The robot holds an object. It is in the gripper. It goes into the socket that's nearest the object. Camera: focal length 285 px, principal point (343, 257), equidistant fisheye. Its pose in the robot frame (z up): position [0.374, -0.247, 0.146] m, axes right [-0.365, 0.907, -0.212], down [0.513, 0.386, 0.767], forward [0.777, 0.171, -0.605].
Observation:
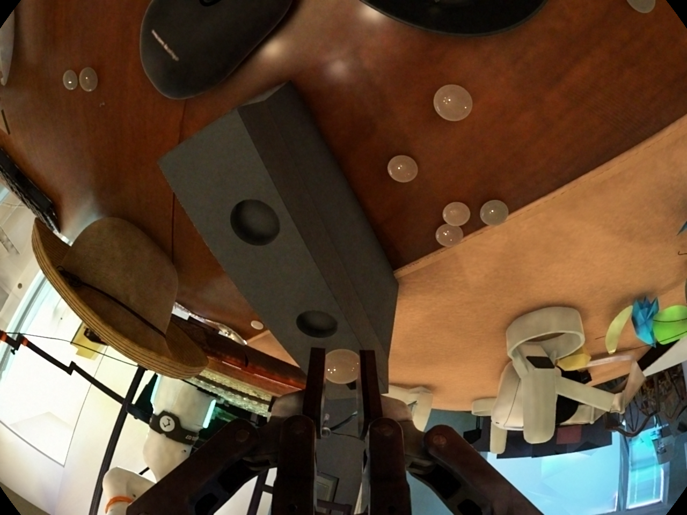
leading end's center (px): (341, 361)
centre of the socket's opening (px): (316, 324)
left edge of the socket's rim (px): (295, 321)
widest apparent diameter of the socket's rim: 43 px
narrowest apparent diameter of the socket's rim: 27 px
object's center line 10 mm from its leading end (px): (341, 375)
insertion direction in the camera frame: [0.09, -0.57, 0.81]
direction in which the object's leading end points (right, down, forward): [0.01, -0.35, 0.93]
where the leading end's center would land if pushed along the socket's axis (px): (345, 330)
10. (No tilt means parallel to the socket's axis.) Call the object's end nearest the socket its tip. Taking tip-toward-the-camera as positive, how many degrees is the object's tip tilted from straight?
-15 degrees
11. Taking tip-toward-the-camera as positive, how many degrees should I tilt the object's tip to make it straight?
15 degrees
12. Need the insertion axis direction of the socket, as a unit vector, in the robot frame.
[0.30, 0.00, -0.95]
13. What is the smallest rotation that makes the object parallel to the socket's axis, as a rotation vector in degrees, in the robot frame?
[-2, 15, -1]
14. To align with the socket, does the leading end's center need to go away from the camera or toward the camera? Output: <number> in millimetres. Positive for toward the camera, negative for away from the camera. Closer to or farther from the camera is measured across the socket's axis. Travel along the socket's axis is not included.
0.7
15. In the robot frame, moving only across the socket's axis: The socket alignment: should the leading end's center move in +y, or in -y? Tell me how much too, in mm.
14.8 mm -y
